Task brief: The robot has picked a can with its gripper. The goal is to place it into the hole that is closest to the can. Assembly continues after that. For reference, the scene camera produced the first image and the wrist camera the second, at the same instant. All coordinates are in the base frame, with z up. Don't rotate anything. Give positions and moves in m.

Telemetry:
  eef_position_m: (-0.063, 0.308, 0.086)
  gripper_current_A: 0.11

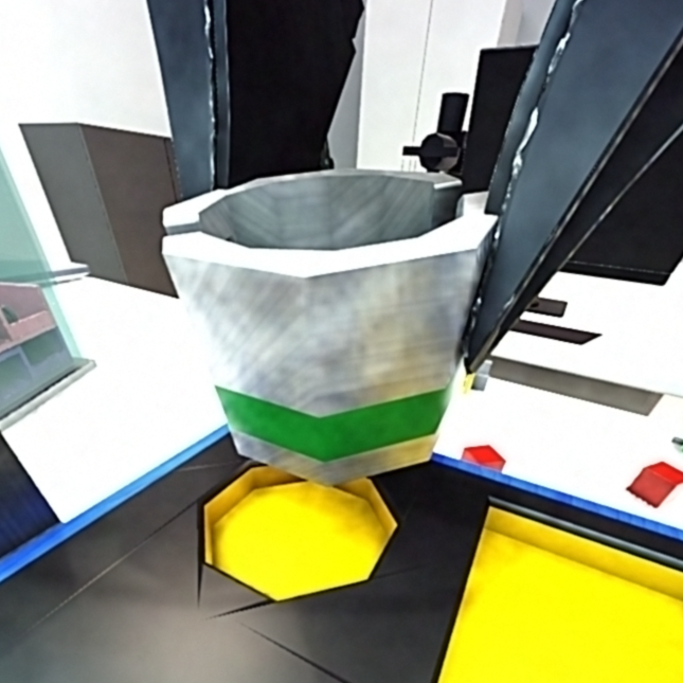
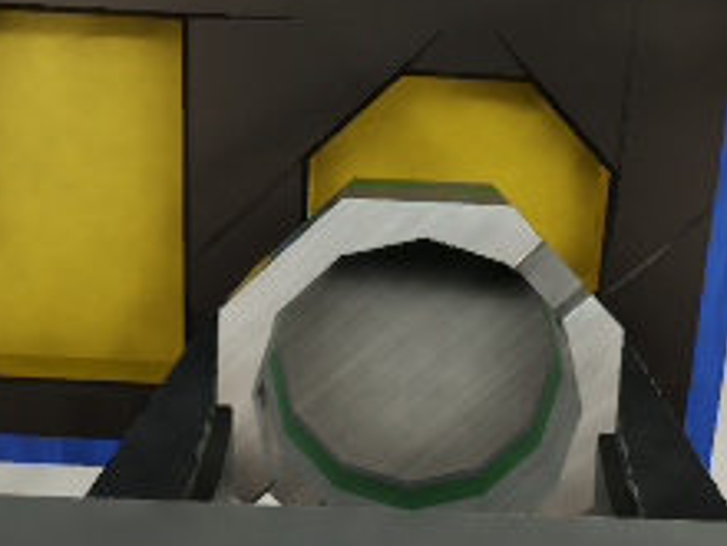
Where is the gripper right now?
(-0.063, 0.308, 0.086)
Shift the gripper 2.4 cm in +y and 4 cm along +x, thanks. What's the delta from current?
(0.040, 0.024, 0.000)
